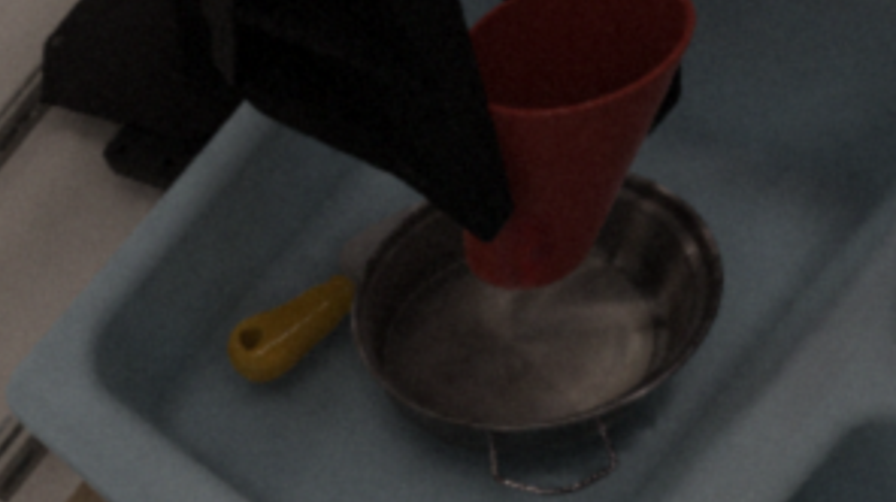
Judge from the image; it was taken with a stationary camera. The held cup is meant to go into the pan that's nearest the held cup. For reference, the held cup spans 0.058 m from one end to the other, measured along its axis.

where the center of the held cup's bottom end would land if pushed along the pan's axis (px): (518, 293)
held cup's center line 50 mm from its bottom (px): (558, 78)
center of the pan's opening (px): (515, 289)
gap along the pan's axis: 20.8 mm
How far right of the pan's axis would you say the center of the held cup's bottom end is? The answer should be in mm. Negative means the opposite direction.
0.9
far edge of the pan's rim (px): (534, 169)
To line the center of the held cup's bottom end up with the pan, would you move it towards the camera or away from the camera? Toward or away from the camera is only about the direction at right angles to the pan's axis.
away
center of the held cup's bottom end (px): (525, 247)
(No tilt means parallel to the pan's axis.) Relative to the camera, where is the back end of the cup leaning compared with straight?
Away from the camera
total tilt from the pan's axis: 3.3 deg
